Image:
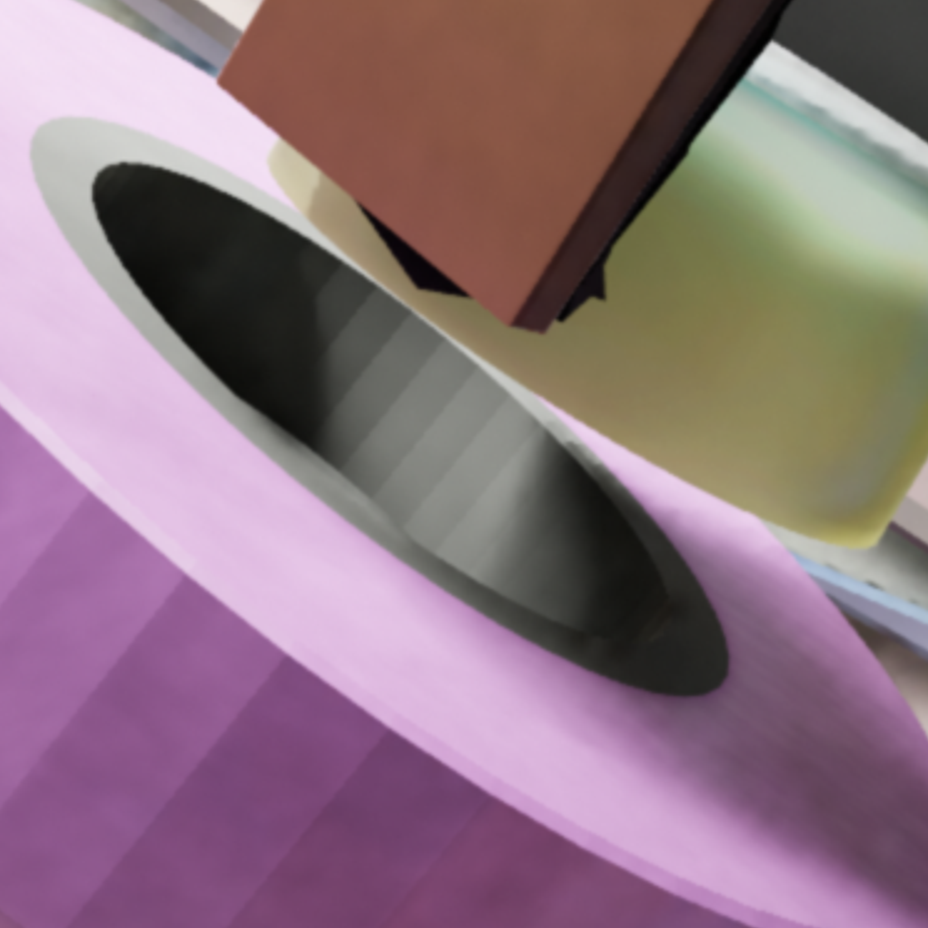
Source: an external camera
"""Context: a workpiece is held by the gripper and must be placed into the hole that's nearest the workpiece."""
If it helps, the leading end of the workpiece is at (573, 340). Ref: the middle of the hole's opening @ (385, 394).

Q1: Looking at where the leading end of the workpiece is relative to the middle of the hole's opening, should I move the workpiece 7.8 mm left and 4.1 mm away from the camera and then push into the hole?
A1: No. Tilt the workpiece's back end 6 degrees right and 2 degrees towards the camera, pivoting on its leading end. Then make that move, and push it straight in.
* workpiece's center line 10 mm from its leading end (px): (652, 216)
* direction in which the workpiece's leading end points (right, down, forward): [-0.52, 0.84, 0.15]
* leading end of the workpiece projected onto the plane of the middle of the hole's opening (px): (463, 477)
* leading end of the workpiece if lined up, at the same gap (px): (493, 259)
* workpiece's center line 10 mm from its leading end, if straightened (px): (665, 227)
